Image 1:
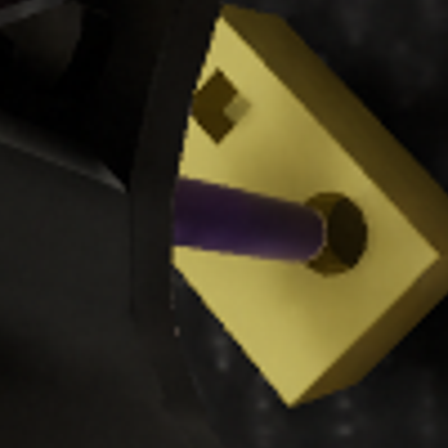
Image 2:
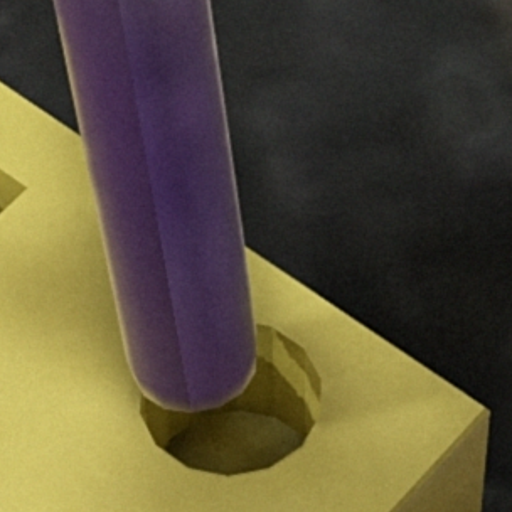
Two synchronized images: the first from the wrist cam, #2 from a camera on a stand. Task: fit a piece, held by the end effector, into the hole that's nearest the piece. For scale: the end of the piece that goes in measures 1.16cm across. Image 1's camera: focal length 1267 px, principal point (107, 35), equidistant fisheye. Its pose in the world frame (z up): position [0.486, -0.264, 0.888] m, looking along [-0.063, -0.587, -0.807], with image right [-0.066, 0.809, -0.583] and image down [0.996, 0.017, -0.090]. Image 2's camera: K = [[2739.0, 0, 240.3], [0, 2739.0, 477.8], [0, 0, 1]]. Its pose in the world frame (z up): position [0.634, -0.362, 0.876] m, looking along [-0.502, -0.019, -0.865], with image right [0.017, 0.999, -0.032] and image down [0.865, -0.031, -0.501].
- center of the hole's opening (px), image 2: (230, 396)
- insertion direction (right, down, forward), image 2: [0.03, 0.50, 0.86]
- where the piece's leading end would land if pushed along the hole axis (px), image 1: (315, 233)
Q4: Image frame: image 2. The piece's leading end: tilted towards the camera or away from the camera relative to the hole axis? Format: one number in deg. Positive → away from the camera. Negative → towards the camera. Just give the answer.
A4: -7
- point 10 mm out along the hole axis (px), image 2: (226, 334)
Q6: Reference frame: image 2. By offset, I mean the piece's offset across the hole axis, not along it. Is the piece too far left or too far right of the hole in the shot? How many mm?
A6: Left, 3 mm
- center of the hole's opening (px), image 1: (329, 233)
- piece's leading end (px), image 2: (196, 376)
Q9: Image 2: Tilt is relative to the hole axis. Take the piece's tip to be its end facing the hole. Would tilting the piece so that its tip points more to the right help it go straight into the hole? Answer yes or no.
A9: no
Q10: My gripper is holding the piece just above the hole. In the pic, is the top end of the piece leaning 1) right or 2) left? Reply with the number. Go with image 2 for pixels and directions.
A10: 2
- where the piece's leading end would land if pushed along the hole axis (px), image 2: (198, 399)
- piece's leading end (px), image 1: (306, 234)
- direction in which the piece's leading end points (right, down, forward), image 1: [0.62, 0.21, 0.76]
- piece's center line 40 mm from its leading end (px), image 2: (141, 42)
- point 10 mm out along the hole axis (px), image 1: (305, 236)
